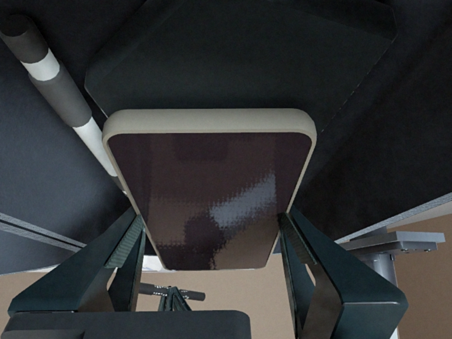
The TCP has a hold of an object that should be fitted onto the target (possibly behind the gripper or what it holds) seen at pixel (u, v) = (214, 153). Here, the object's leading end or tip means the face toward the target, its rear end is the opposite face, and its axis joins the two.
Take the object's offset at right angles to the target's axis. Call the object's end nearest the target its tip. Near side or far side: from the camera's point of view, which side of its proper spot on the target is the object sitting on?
Far side
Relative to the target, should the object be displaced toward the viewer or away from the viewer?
Toward the viewer
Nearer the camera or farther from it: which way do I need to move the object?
Nearer the camera.
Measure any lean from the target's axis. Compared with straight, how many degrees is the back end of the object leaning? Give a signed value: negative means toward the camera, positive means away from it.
-12°
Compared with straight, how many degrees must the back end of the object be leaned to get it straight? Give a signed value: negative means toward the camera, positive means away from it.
+12°
